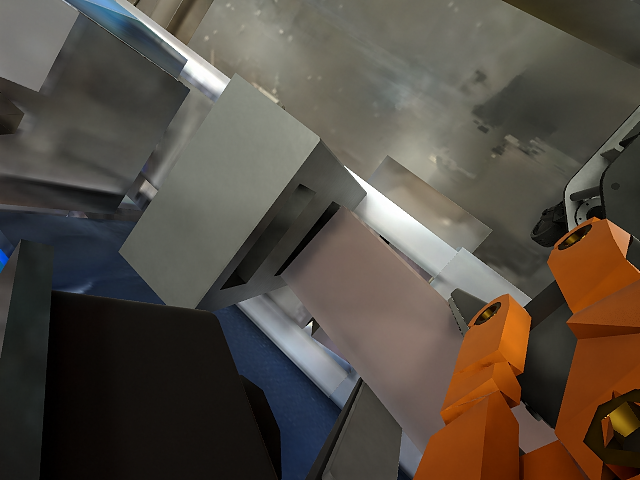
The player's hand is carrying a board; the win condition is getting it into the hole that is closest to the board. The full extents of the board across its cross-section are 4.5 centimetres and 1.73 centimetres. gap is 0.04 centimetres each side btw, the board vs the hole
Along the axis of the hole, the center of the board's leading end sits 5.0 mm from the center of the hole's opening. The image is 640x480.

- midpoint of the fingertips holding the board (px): (424, 354)
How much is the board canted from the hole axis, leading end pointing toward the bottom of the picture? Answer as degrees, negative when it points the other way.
-5.9
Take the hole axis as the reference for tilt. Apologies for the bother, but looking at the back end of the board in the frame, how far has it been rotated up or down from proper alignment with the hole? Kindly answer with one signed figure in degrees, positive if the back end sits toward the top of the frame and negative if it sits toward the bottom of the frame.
-5.9°
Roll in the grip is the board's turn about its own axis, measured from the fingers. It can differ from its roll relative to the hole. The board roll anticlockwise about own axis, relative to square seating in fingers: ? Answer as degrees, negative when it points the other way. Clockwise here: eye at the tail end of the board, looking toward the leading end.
-0.3
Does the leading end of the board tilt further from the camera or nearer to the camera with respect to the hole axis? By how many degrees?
further, 10.6 degrees
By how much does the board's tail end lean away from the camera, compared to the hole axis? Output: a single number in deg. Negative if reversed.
-10.6
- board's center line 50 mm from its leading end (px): (391, 323)
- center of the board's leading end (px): (318, 243)
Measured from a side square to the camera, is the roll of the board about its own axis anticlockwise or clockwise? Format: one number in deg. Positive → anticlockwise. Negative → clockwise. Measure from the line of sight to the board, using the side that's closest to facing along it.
13.6
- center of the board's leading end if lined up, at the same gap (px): (315, 246)
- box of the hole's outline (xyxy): [273, 201, 341, 276]
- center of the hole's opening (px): (308, 240)
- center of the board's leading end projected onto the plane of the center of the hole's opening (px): (310, 237)
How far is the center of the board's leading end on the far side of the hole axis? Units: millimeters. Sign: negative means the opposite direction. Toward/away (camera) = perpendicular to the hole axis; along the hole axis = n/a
0
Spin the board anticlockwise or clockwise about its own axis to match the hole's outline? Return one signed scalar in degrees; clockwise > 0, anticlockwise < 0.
0.5
